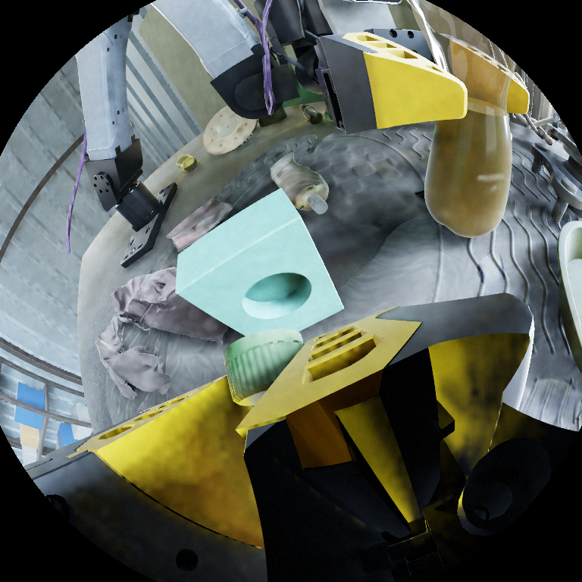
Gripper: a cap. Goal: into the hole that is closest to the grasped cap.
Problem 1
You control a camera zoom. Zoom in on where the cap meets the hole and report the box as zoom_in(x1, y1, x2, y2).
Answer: zoom_in(150, 220, 370, 440)
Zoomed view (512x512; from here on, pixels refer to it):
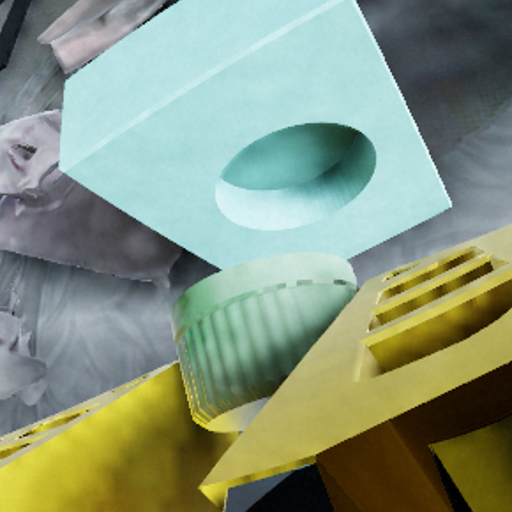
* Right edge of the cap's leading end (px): [352, 271]
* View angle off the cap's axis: 68.3°

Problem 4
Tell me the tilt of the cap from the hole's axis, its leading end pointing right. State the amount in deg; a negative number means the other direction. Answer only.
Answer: -0.8

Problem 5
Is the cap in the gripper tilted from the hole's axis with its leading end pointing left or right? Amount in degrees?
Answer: 0.8° left
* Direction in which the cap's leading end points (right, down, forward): [-0.32, -0.77, 0.55]
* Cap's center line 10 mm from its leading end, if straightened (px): [280, 360]
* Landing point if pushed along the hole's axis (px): [233, 188]

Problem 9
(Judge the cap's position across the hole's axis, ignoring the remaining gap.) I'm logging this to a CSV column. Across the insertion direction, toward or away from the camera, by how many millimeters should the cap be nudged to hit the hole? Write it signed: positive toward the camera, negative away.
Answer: -4

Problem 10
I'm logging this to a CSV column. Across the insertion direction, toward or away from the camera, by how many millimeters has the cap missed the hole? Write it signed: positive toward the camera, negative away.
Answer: 4
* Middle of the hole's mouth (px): [298, 182]

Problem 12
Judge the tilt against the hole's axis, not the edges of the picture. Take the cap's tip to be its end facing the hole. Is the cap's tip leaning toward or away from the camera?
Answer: It's leaning toward the camera.

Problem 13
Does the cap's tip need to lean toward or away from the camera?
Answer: It needs to lean away from the camera.
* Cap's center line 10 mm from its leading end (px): [281, 361]
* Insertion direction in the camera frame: [-0.30, -0.75, 0.59]

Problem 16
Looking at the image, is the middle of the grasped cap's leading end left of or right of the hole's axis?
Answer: Left
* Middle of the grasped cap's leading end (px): [263, 300]
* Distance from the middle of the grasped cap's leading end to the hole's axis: 12 mm
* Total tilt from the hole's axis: 2.6°
